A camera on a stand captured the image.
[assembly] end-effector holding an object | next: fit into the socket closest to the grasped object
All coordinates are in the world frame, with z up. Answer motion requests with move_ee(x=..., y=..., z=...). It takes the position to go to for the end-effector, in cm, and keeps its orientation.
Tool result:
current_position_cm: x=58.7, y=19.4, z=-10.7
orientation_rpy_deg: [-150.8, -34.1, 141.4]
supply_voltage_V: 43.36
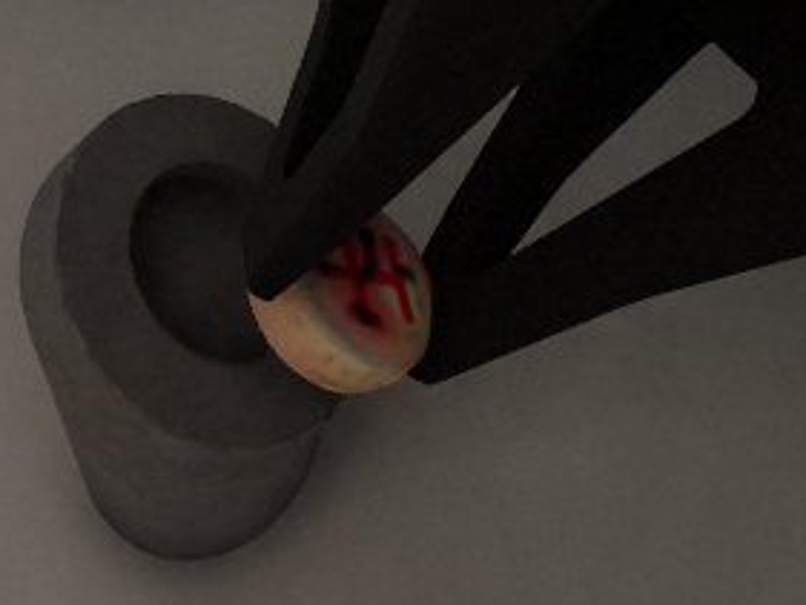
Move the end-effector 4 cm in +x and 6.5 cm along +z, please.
move_ee(x=62.7, y=19.4, z=-4.2)
